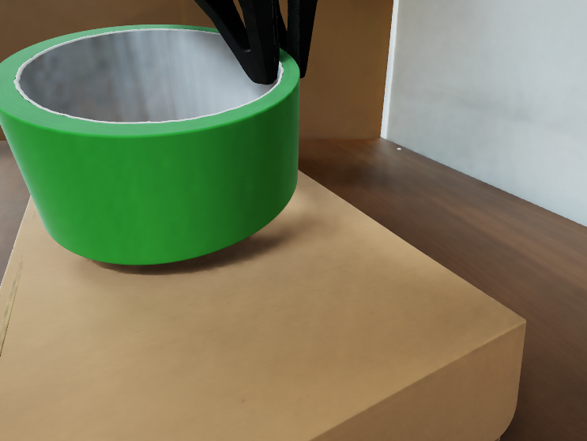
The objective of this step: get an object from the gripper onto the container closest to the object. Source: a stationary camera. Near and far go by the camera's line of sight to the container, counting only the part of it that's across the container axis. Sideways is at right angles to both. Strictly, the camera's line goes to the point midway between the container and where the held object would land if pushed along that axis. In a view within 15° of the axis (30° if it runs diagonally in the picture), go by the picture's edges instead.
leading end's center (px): x=183, y=177
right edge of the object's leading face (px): x=296, y=166
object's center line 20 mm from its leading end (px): x=177, y=136
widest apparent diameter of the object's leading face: 260 px
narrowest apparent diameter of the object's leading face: 138 px
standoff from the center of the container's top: 22.7 mm
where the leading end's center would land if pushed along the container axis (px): x=183, y=229
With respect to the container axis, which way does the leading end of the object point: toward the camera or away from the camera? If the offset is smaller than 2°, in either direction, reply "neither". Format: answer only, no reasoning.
away
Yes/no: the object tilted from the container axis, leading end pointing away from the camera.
yes
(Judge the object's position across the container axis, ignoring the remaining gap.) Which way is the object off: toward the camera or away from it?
Away from the camera, 12.9 mm.
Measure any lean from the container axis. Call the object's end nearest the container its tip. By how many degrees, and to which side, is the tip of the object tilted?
6° to the right
